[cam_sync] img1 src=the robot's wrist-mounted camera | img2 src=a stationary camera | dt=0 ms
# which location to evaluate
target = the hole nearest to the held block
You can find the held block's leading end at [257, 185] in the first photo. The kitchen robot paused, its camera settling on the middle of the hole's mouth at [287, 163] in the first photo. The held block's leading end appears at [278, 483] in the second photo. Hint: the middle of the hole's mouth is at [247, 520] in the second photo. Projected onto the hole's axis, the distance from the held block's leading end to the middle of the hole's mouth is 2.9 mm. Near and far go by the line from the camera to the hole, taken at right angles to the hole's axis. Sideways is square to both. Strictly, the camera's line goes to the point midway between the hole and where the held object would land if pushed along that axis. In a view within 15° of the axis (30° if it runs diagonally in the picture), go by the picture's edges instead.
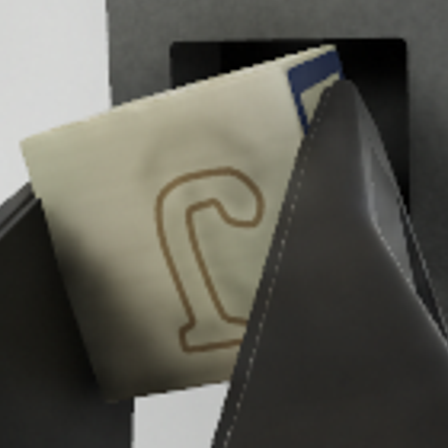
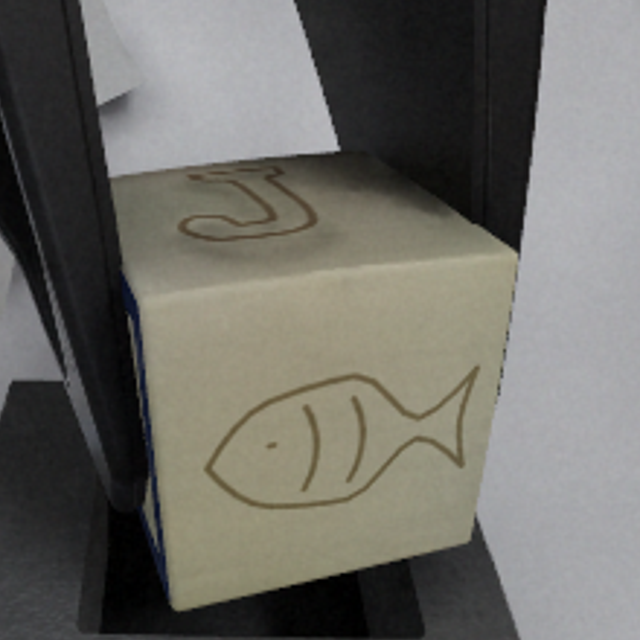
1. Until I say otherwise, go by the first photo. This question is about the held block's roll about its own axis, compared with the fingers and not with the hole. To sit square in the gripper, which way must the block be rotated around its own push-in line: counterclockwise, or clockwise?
It must be rotated clockwise, by 2.1 degrees.
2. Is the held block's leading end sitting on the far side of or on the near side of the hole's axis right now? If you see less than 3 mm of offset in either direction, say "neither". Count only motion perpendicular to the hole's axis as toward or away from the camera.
far side
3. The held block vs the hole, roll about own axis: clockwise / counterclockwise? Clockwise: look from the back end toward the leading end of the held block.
counterclockwise
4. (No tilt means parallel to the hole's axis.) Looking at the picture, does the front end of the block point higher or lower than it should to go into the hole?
higher
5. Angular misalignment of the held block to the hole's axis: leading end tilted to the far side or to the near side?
far side
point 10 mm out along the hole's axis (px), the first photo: [261, 178]
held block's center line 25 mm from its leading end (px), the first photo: [198, 236]
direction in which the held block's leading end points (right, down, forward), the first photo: [0.20, -0.11, 0.97]
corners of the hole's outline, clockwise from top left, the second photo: [104, 428], [374, 437], [427, 639], [75, 633]
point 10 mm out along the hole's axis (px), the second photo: [255, 438]
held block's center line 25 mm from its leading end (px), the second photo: [278, 251]
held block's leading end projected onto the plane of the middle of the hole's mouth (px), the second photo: [275, 505]
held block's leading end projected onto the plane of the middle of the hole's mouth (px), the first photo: [265, 181]
